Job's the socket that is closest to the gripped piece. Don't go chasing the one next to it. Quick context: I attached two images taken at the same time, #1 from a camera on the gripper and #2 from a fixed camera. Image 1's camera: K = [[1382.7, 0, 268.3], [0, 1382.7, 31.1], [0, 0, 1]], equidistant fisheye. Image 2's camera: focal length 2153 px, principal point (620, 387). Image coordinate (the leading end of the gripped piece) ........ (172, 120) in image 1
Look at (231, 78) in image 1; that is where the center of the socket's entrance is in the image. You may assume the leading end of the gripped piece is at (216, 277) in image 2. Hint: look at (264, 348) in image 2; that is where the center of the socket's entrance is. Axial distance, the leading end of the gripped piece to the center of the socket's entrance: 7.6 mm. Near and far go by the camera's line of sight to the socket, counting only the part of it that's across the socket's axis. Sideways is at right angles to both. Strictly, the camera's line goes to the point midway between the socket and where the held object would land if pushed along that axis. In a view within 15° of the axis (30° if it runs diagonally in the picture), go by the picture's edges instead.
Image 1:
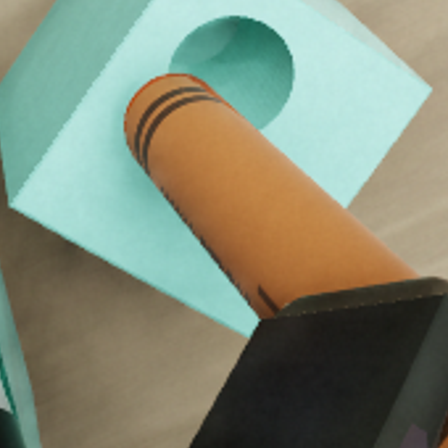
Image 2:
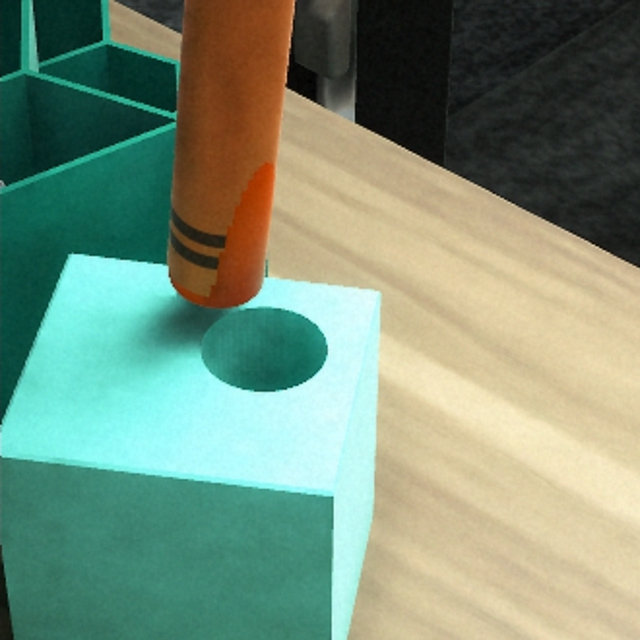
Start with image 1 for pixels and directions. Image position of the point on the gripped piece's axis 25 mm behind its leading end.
(224, 176)

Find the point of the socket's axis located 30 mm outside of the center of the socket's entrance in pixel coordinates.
(280, 151)

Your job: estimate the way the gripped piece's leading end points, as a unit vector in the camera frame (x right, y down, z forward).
[-0.32, -0.22, 0.92]

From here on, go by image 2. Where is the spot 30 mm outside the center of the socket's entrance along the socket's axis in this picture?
(262, 193)

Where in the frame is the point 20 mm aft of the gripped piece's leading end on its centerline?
(224, 178)

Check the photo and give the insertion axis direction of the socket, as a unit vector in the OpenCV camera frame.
[-0.10, 0.72, 0.68]

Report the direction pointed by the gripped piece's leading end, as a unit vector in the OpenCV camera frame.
[-0.20, 0.68, 0.71]

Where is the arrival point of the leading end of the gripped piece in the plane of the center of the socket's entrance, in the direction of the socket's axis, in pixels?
(217, 314)

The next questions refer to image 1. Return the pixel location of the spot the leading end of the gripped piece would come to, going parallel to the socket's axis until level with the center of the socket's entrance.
(163, 103)

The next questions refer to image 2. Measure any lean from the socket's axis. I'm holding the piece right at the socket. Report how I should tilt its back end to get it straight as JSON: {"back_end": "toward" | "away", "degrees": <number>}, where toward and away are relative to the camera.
{"back_end": "away", "degrees": 4}

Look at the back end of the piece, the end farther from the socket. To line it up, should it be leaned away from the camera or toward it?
Away

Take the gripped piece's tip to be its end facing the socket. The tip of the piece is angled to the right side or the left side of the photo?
It is angled to the left side.

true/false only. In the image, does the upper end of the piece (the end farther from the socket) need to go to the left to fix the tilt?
true

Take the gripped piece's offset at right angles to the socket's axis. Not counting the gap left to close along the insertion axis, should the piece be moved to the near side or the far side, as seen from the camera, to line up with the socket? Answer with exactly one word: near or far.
near

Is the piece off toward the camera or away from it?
away
